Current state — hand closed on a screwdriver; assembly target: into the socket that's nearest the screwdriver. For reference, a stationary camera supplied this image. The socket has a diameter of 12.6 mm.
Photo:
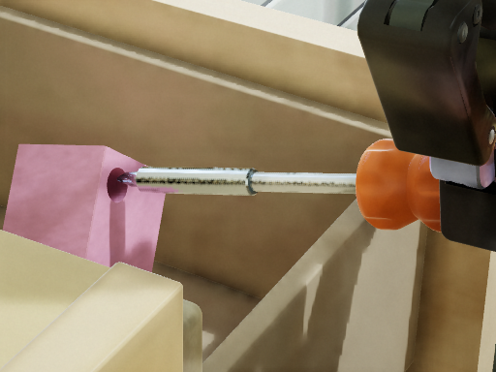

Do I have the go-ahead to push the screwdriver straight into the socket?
Not yet. Shift the screwdriver 2.1 mm down in the image. Then guide it straight in.

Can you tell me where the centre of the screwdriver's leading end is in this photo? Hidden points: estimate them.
(117, 179)

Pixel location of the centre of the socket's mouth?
(117, 185)

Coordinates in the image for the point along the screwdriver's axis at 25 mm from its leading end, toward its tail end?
(175, 180)

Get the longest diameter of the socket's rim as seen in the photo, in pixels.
35

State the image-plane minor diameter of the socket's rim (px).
21

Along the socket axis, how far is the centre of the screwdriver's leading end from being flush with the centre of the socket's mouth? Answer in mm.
0.3 mm

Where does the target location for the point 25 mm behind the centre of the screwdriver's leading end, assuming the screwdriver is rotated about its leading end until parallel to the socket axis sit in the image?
(175, 181)

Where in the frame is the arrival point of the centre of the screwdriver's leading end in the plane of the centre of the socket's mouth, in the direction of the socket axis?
(116, 179)
